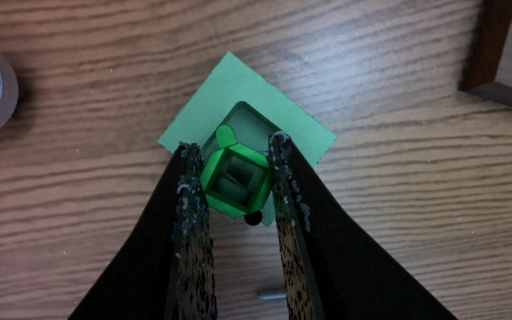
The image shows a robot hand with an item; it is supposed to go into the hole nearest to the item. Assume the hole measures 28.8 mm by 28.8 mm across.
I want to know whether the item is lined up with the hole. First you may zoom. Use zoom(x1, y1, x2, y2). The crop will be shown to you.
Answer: zoom(120, 40, 400, 320)
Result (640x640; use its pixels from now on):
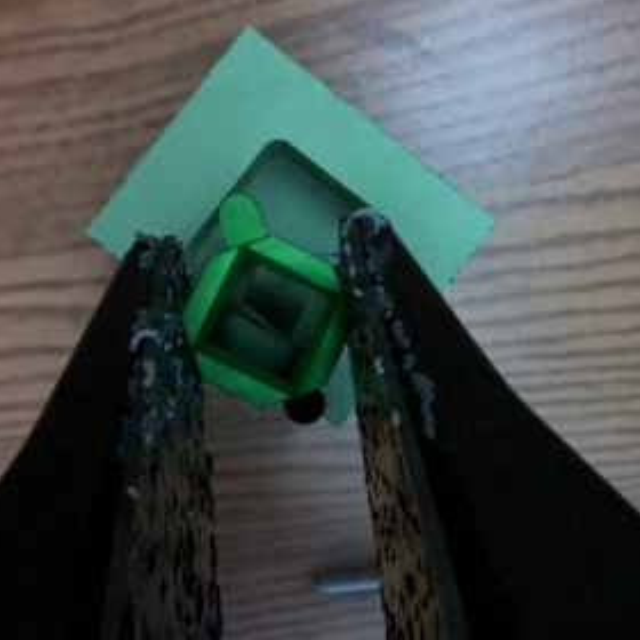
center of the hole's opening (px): [289, 244]
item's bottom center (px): [275, 300]
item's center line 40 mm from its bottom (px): [268, 317]
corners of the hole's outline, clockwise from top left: [275, 131], [401, 230], [304, 356], [176, 258]
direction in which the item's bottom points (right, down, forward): [-0.03, -0.01, 1.00]
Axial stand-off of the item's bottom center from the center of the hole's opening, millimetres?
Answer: Unclear when looking along the axis: about 0 to 6 mm. A look from the side would help.
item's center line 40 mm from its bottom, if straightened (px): [272, 309]
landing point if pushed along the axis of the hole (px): [275, 299]
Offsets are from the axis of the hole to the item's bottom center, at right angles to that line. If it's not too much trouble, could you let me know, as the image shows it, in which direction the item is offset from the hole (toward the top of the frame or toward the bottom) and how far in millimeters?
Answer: Toward the bottom of the frame, 10.0 mm
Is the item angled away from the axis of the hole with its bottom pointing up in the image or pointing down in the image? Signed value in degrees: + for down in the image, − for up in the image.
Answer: -1
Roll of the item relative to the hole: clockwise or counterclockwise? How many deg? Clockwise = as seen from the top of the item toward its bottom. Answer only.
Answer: counterclockwise, 12 degrees
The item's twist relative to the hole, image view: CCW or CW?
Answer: CCW
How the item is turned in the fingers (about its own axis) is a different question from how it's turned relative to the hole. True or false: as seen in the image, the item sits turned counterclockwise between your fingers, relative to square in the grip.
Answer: False
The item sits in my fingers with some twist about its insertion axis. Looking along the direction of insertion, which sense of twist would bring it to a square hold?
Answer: Counterclockwise
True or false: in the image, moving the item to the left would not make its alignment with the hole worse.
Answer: False
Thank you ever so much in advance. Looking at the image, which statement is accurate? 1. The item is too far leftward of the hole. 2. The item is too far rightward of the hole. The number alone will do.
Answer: 1
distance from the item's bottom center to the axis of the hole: 10.3 mm
